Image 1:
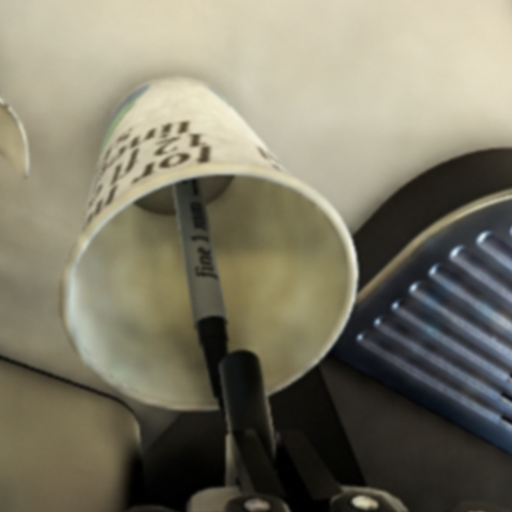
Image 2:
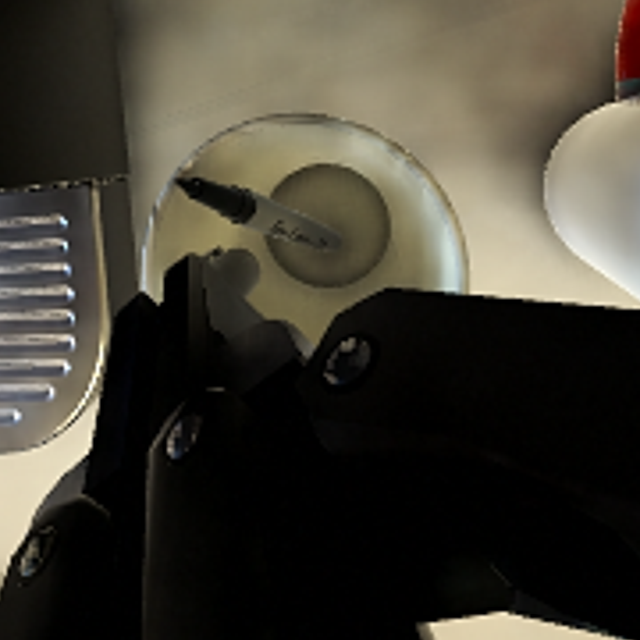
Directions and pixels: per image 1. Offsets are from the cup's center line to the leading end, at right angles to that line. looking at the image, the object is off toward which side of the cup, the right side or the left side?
the right side

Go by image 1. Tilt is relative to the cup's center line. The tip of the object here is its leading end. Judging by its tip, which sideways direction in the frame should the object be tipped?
Left

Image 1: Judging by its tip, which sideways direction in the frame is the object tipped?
Right

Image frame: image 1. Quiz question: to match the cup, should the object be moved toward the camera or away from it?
Toward it

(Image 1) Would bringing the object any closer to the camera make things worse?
No
